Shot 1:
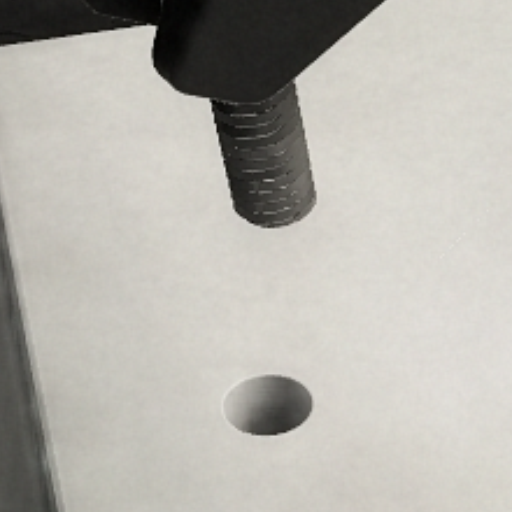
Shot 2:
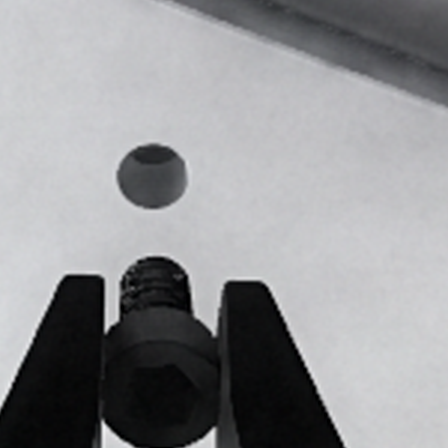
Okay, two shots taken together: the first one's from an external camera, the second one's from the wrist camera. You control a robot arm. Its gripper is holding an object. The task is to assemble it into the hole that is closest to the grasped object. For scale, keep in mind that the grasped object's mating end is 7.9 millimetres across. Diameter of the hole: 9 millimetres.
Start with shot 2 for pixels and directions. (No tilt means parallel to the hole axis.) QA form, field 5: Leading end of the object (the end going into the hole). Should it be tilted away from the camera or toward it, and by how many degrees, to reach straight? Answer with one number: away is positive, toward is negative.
-7.2°
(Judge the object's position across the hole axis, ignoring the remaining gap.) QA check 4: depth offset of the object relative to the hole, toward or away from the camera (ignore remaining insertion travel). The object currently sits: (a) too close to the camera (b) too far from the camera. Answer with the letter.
b
